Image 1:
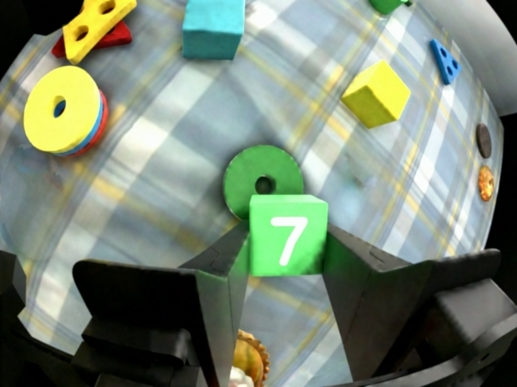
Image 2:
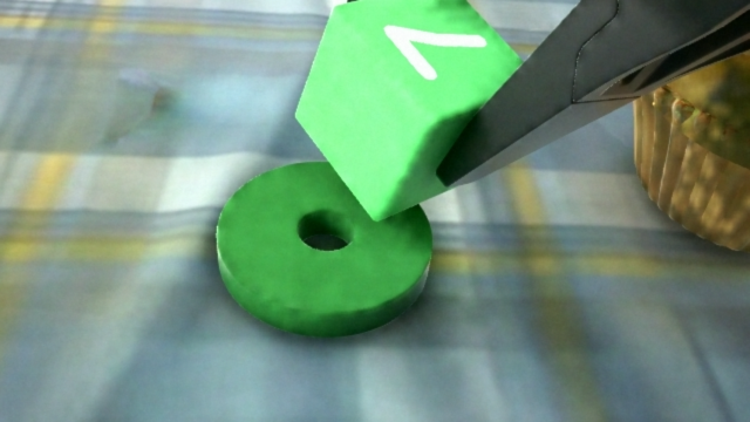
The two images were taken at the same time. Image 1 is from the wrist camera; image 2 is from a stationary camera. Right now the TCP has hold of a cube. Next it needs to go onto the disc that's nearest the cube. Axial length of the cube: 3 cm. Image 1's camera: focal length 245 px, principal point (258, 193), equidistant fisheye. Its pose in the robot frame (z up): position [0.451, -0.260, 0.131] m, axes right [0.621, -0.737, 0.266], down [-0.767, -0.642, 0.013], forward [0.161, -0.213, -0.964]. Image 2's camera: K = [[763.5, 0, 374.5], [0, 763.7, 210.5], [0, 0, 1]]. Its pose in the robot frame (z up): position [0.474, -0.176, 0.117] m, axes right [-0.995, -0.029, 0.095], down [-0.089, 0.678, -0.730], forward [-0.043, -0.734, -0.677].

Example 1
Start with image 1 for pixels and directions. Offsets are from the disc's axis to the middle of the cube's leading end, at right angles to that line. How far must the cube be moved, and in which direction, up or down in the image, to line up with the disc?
18.0 mm up

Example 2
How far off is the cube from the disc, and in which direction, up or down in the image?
18.0 mm down

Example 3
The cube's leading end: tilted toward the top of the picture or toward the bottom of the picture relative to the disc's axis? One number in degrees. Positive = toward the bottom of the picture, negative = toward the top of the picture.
-7

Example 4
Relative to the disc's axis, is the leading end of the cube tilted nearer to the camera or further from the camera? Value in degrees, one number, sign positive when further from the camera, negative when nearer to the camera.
14

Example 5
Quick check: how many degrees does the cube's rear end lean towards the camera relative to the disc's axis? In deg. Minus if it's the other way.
14

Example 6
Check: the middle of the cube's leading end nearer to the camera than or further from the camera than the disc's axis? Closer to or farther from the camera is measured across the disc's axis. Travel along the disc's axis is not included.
Further

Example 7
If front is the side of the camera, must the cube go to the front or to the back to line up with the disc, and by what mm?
To the front, 8.9 mm.
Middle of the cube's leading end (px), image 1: (281, 224)
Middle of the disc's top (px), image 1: (266, 186)
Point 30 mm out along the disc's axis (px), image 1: (287, 185)
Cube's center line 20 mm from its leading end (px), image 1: (286, 234)
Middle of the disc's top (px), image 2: (326, 228)
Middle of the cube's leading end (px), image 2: (387, 148)
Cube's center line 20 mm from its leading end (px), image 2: (421, 82)
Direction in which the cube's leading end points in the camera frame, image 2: [-0.32, 0.58, 0.75]
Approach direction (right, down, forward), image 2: [-0.09, 0.73, 0.68]
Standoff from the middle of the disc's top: 9.1 mm
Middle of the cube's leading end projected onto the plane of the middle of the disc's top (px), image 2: (383, 180)
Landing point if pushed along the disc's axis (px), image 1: (275, 222)
